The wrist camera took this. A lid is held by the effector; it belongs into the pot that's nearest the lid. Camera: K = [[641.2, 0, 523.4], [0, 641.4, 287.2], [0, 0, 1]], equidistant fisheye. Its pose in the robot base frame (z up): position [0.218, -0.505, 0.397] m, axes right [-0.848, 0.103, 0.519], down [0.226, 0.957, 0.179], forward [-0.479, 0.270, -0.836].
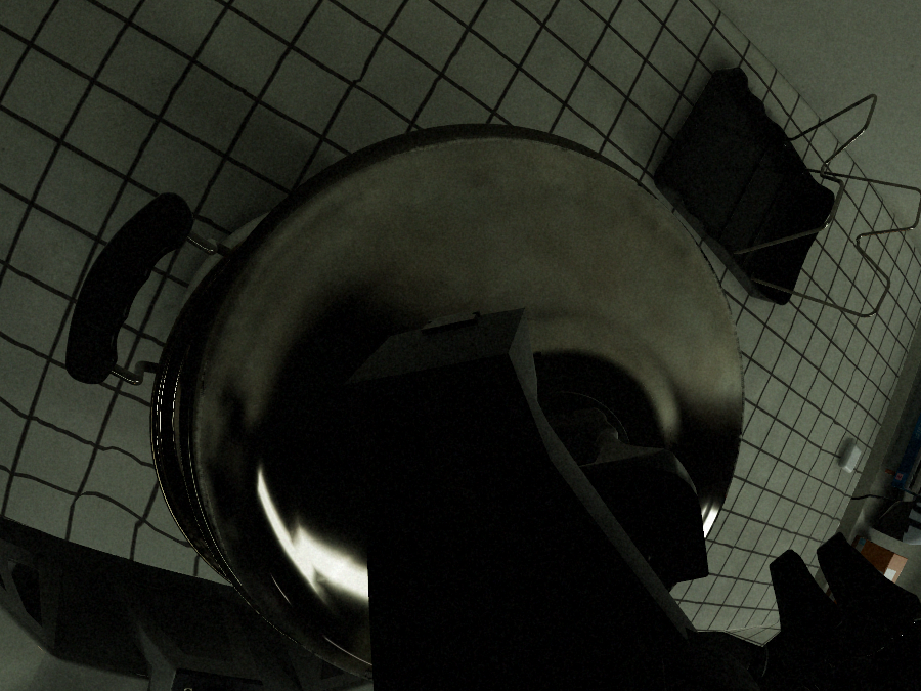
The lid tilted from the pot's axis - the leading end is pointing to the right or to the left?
Right

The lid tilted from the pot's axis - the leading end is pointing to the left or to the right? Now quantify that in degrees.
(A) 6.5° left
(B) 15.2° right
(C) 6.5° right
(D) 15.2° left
C

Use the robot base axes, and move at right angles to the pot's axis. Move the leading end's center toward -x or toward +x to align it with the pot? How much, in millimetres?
+x, 13.7 mm

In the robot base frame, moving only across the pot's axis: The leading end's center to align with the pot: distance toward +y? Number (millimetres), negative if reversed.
28.4

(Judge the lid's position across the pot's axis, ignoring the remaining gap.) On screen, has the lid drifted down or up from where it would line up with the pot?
Up

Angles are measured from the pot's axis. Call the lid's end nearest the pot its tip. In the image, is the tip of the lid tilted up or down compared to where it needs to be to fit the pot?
down

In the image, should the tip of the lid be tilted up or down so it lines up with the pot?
up

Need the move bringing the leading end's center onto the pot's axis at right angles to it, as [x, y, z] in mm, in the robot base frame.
[13.7, 28.4, 0.0]

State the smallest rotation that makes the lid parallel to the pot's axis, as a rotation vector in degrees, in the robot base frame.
[-6, -6, 0]

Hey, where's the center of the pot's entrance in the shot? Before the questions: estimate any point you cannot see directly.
(390, 428)

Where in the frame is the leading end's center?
(494, 434)

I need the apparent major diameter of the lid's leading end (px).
575 px

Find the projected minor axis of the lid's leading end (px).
524 px

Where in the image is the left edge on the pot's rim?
(161, 470)

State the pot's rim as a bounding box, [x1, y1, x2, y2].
[156, 195, 579, 614]

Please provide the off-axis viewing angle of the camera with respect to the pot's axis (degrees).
30.1°

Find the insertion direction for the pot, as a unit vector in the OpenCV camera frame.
[-0.52, -0.18, 0.84]

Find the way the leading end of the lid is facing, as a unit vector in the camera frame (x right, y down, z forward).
[-0.42, -0.09, 0.90]

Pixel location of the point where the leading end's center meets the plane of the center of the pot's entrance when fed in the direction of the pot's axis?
(407, 366)
